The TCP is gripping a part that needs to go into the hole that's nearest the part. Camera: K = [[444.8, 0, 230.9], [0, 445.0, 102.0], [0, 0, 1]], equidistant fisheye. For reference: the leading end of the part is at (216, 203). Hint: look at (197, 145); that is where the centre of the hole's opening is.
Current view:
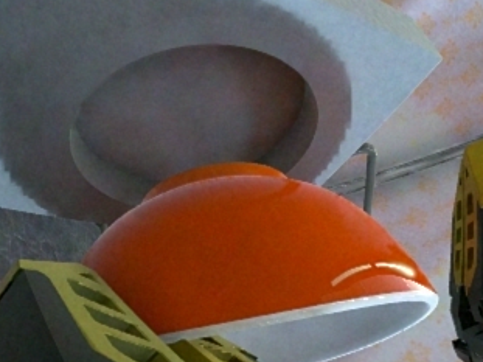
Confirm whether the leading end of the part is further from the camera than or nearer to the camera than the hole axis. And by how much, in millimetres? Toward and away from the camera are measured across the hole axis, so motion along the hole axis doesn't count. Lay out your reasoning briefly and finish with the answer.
Leading end at (216, 203), hole at (197, 145)
Gap along the axis ≈ 12.9 mm
Pushed straight in, it lands at (210, 174)
Its miss has a component of 31.0 px further from the camera
Scale that way ≈ 1.69 px/mm
Offset = 31.0 / 1.69 = 18.3 mm
So: further, 18.3 mm
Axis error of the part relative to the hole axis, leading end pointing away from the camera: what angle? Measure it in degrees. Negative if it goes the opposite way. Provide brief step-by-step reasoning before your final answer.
If it were straight, the part would be seen about 59° from end-on
It's seen about 62° from end-on
Its back end leans 62 - 59 = 3° further from the camera, so its leading end points nearer to the camera
So: -3
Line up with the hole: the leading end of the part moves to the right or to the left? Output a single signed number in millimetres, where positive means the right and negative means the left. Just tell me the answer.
-2.8
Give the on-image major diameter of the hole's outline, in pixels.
250 px
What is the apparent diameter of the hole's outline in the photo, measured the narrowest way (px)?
163 px
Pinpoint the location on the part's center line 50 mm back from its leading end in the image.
(242, 342)
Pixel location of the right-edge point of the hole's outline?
(318, 122)
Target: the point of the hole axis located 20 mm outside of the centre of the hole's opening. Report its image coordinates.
(206, 194)
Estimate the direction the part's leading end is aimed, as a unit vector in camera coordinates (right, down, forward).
[-0.17, -0.74, 0.65]
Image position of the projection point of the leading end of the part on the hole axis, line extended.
(202, 176)
